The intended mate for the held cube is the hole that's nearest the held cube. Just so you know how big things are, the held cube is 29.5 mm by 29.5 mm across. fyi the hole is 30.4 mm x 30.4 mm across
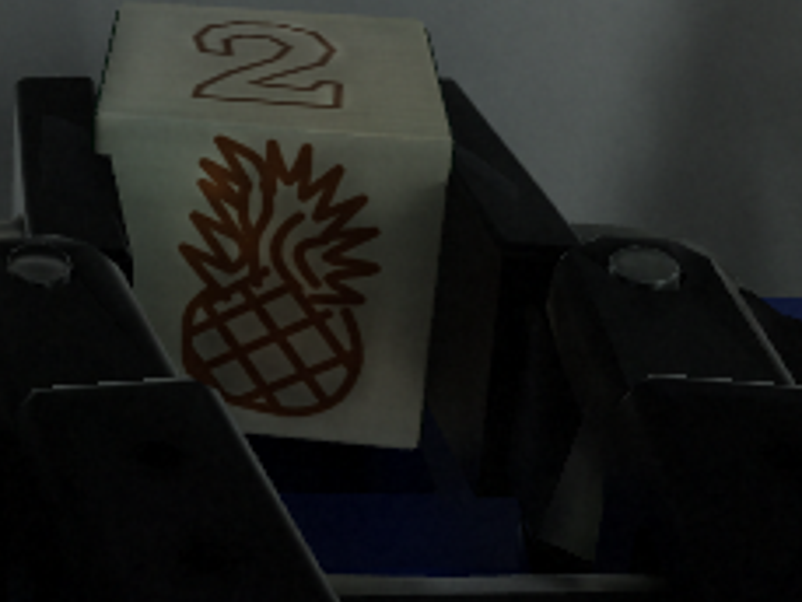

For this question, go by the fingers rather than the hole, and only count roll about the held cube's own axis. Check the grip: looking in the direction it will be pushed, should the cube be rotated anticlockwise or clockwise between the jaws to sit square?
It should be rotated anticlockwise between the jaws.
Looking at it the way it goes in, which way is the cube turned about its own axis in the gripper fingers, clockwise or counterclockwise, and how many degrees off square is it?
10.1° clockwise
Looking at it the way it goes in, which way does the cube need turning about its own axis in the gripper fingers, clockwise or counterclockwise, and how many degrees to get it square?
10.1° counterclockwise
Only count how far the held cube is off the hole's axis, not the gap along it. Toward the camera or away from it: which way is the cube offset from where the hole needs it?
Toward
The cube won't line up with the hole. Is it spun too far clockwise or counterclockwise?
It's spun 7.9° too far clockwise.
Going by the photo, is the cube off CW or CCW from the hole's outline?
It's off 7.9° CW.
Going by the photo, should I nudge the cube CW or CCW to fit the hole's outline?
Nudge it 7.9° CCW.
